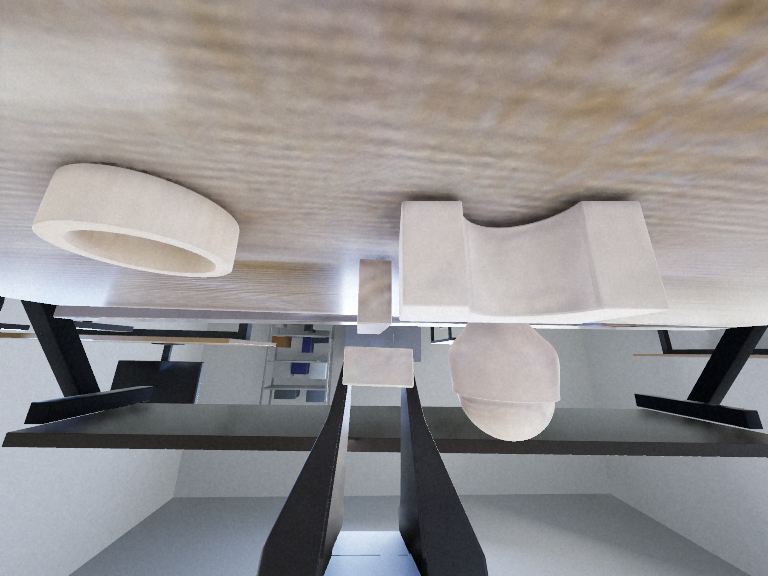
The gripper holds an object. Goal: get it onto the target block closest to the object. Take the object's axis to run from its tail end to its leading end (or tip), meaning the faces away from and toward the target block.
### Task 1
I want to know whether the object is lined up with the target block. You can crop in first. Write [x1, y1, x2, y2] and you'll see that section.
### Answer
[290, 300, 410, 420]
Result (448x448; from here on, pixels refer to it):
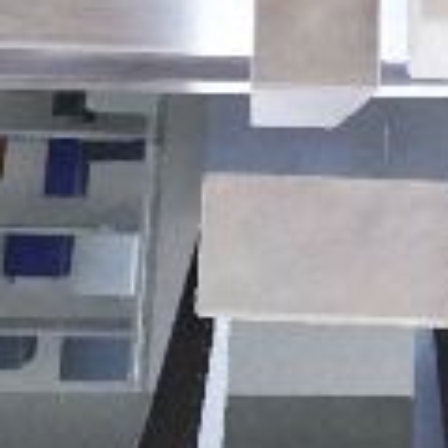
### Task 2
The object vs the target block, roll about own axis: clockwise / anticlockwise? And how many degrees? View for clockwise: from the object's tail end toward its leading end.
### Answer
Anticlockwise, 4°
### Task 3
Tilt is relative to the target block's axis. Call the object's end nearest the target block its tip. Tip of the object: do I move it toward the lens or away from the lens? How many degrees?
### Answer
Toward the lens, 4°
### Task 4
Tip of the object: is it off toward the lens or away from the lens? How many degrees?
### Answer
Away from the lens, 4°
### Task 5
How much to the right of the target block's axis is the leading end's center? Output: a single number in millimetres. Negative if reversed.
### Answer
3.8
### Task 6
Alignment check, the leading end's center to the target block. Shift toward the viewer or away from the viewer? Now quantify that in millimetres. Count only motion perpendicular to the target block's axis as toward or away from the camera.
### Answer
Can't tell exactly from this view: probably between 22.0 mm toward and 3.0 mm away. A closer look or another angle would help.
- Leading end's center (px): [325, 194]
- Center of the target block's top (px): [302, 112]
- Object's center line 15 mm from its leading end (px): [320, 307]
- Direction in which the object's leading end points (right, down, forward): [0.04, -0.95, 0.31]
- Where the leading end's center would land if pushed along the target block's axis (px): [328, 113]
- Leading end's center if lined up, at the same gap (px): [299, 194]
